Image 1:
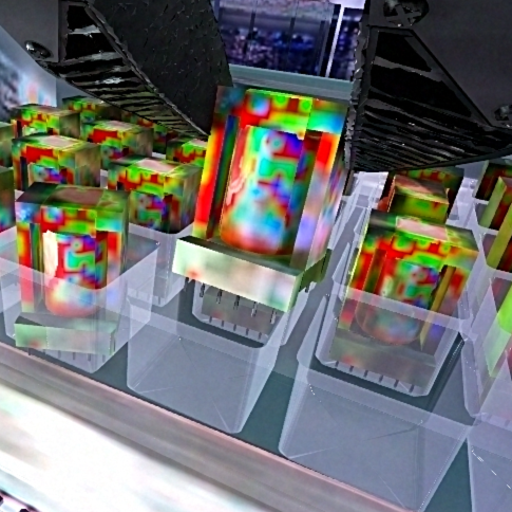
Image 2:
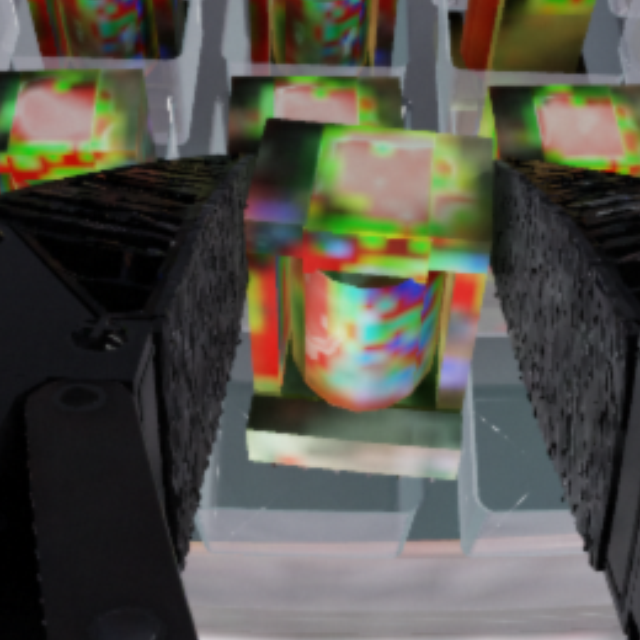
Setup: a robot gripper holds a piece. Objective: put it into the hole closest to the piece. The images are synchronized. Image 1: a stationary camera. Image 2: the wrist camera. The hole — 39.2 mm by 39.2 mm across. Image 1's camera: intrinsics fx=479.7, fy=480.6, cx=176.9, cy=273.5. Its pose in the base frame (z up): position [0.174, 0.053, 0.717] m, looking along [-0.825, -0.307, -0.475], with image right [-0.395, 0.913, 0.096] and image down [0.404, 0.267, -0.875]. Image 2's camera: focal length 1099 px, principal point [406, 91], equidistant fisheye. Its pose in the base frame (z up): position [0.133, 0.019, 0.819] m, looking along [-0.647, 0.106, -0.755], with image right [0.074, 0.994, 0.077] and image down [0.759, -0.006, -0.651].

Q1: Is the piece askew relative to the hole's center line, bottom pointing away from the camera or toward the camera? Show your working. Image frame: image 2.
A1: Bottom at [360, 396]
50 mm back along its center line: [372, 187]
If it were straight, that would be at [377, 234]
The difference has a component of 48.8 px away from the camera
At about 6.25 px/mm, that's 48.8 / 6.25 = 7.8 mm
Its rear end leans asin(7.8 / 50) = 9° that way, so its bottom points toward the camera
Answer: toward
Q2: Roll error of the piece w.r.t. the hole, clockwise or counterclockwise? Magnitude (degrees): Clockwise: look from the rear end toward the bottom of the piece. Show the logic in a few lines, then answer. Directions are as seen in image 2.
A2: Across its bottom, its midline runs from [283, 388] to [437, 403]
Matched to the hole, that would run from [283, 394] to [437, 397]
So it's rolled about 6° clockwise
Answer: clockwise, 6°
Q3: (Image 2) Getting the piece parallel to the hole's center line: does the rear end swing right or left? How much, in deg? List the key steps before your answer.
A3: Bottom at [360, 396]
50 mm back along its center line: [372, 187]
If it were straight, that would be at [377, 234]
The difference has a component of 5.5 px left
At about 7.6 px/mm, that's 5.5 / 7.6 = 0.7 mm
Its rear end leans asin(0.7 / 50) = 1° that way, so its bottom points right
Answer: right, 1°
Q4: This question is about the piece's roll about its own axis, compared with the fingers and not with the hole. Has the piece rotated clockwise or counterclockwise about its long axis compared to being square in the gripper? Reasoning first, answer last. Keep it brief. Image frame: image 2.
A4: Across its bottom, its midline runs from [283, 388] to [437, 403]
Square in the fingers, that would run from [283, 395] to [437, 396]
So it's rolled about 6° clockwise
Answer: clockwise
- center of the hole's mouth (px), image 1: [217, 291]
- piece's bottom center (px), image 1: [248, 291]
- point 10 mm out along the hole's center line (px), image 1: [221, 261]
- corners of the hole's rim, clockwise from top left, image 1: [122, 300], [184, 249], [300, 284], [261, 351]
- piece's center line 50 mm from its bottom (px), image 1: [290, 106]
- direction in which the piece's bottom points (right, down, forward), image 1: [-0.16, 0.93, 0.34]
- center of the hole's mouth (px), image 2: [304, 400]
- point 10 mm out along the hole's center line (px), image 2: [304, 375]
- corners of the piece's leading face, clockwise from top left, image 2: [295, 317], [441, 330], [433, 482], [271, 467]
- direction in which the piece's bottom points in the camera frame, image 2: [-0.06, 0.76, 0.64]
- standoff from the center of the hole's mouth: 3.8 mm
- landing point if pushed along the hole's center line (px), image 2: [359, 405]
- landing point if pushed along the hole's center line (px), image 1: [246, 302]
